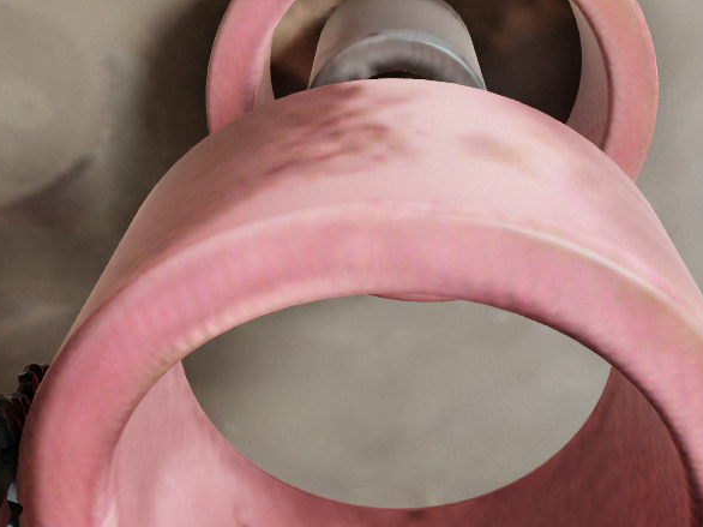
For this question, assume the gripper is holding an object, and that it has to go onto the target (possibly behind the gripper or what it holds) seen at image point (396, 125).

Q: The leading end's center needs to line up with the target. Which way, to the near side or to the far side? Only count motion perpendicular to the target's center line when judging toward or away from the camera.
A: near side
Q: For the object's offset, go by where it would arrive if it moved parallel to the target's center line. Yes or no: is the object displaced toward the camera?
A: No
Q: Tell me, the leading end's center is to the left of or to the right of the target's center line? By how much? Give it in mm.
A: 0.9 mm left
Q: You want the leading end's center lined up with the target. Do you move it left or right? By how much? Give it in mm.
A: 0.9 mm right
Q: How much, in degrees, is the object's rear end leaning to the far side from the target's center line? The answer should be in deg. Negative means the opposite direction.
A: -1
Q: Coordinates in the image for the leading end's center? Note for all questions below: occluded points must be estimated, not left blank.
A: (394, 339)
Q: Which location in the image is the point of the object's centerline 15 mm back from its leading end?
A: (394, 431)
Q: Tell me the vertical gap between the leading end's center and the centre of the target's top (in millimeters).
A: 28.1
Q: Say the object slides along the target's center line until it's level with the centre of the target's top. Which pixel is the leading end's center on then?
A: (392, 220)
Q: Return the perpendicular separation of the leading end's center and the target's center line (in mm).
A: 16.3
